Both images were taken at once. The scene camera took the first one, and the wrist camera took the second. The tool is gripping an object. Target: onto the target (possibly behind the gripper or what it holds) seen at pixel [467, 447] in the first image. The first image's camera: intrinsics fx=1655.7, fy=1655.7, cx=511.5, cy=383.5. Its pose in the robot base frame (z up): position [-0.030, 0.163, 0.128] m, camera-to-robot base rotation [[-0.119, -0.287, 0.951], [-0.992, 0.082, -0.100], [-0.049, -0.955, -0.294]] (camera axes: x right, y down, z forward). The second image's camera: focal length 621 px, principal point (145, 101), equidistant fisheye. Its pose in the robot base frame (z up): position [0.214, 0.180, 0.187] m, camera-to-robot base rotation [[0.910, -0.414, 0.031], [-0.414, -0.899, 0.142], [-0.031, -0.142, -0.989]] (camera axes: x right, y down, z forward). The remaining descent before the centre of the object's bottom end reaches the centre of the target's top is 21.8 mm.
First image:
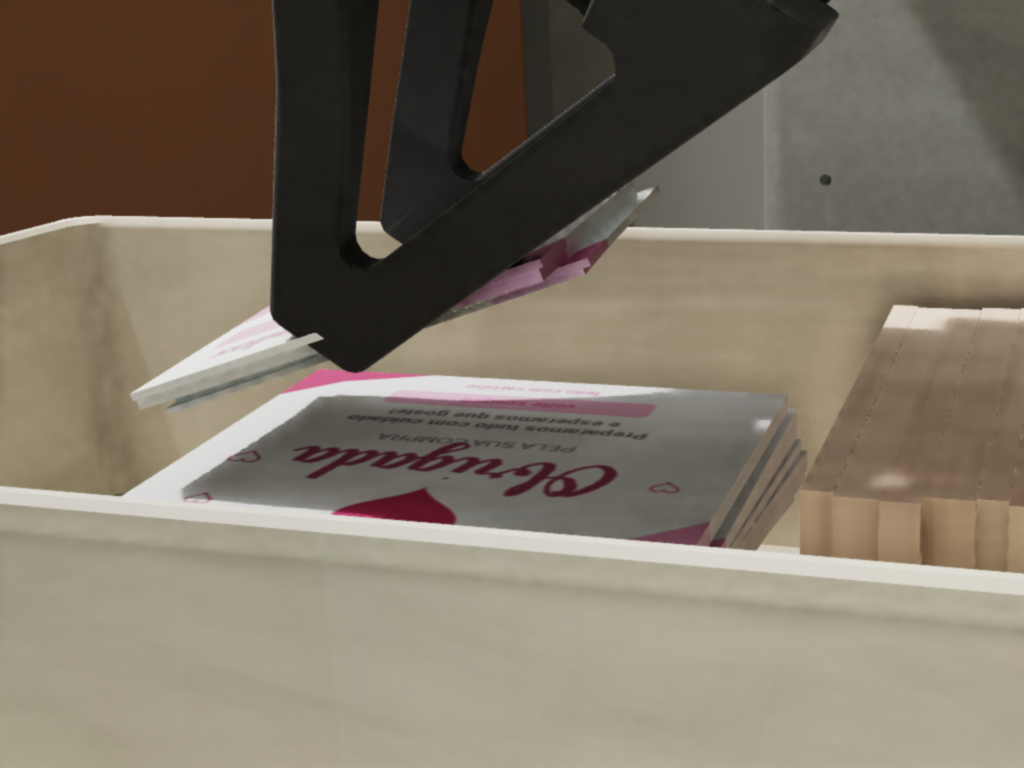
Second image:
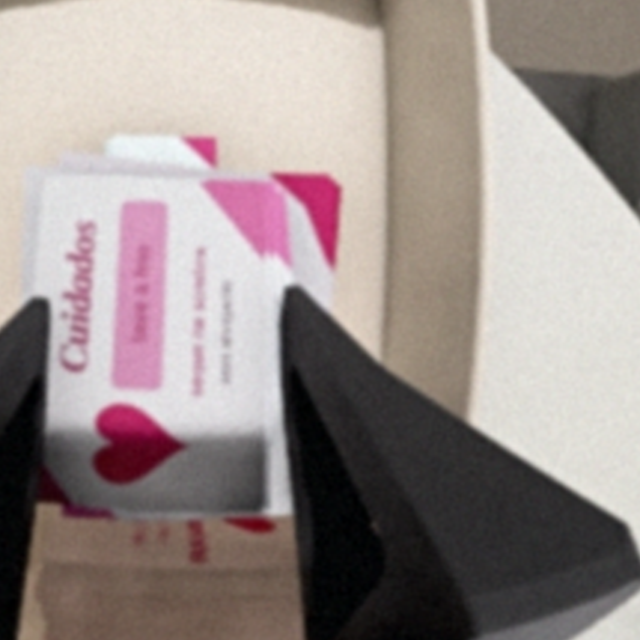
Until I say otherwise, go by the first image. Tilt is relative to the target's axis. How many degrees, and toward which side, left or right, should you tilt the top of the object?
18 degrees, right
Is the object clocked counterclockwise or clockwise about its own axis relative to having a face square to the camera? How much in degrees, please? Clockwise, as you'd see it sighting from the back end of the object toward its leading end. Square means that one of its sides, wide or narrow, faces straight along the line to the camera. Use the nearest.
26° clockwise
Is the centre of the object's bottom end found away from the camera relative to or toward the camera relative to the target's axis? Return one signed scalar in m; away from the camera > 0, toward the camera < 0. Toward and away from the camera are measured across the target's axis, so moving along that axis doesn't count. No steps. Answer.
0.0030
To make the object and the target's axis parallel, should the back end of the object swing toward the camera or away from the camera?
Toward
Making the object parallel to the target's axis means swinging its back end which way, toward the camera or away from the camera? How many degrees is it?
6° toward
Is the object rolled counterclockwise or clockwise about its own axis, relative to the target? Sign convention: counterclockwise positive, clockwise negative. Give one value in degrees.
0
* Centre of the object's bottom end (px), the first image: (424, 301)
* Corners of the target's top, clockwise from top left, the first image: (93, 512), (318, 366), (790, 391), (685, 566)
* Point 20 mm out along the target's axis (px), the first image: (459, 316)
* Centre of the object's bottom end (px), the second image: (180, 351)
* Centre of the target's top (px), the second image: (173, 350)
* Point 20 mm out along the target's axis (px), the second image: (174, 376)
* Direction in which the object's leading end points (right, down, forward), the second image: [0.06, 0.46, 0.89]
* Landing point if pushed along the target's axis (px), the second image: (178, 326)
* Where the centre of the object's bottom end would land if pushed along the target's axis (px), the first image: (434, 443)
